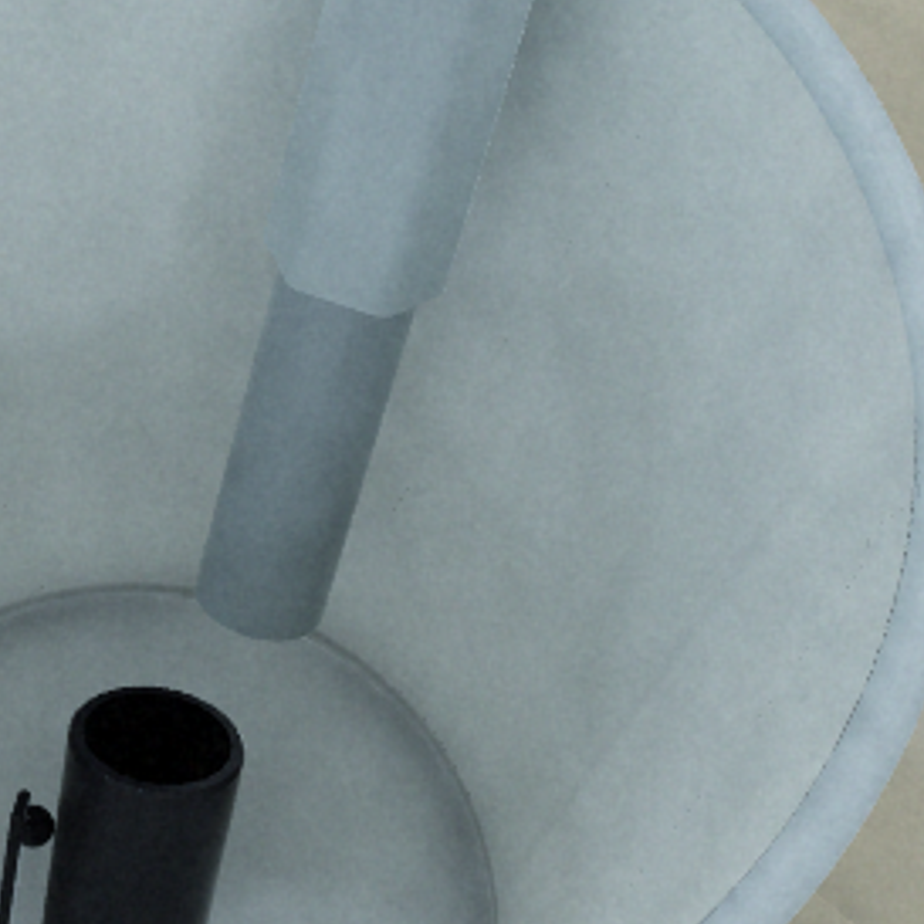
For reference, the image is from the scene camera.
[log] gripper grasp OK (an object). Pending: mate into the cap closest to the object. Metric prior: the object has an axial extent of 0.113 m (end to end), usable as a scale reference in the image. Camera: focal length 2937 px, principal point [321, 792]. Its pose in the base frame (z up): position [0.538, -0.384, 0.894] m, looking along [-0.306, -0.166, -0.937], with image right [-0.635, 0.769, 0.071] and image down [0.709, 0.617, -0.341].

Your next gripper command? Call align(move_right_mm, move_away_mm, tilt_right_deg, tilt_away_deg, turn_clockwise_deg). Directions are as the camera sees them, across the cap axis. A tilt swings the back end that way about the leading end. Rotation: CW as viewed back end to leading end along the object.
align(-5.1, -2.3, -4, 3, 0)
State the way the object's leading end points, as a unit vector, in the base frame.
[0.46, 0.16, -0.87]
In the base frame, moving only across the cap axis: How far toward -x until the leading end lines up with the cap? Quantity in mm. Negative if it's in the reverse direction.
-4
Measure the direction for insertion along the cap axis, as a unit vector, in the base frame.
[0.47, 0.25, -0.85]
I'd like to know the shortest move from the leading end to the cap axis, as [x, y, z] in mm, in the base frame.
[4.2, -3.3, 1.4]
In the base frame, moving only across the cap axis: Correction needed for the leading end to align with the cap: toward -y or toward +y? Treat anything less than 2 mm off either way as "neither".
-y
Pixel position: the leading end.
[259, 598]
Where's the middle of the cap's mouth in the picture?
[157, 737]
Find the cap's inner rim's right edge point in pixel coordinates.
[232, 751]
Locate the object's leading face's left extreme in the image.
[194, 582]
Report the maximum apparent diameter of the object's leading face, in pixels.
132
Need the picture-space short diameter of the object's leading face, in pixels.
79
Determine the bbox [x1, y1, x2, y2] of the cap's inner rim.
[84, 692, 230, 784]
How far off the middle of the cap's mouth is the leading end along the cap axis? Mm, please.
11 mm
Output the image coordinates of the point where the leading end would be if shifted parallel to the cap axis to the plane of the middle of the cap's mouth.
[233, 731]
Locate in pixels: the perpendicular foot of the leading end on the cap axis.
[181, 603]
